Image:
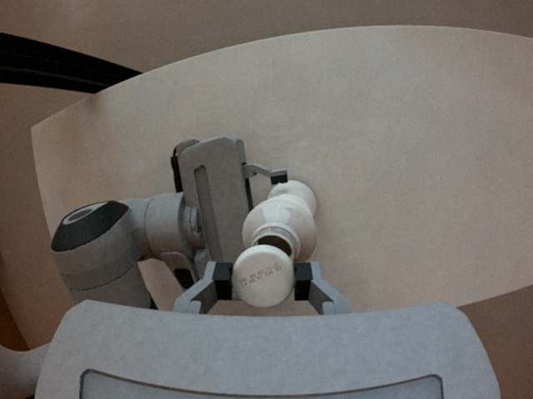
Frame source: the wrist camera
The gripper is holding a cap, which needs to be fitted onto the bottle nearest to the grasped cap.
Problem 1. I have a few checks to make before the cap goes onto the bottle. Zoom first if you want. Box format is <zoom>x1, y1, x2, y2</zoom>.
<zoom>210, 200, 320, 310</zoom>
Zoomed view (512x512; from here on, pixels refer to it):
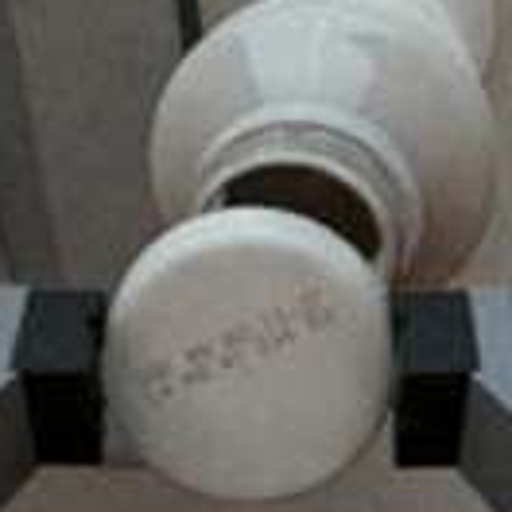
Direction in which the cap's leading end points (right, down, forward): [0.02, -0.03, 1.00]
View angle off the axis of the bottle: 24.7°
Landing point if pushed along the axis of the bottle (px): (288,252)
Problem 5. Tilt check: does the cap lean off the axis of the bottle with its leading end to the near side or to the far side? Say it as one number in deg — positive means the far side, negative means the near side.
12.3
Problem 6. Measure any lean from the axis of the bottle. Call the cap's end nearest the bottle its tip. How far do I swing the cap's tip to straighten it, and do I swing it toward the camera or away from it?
12.3°, toward the camera
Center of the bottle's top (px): (289,252)
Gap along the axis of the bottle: 33.0 mm
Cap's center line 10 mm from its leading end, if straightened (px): (236,380)
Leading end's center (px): (250,345)
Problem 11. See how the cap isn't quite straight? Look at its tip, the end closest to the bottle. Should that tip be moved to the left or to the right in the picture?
Right
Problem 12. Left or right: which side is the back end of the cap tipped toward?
Right
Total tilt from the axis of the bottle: 13.2°
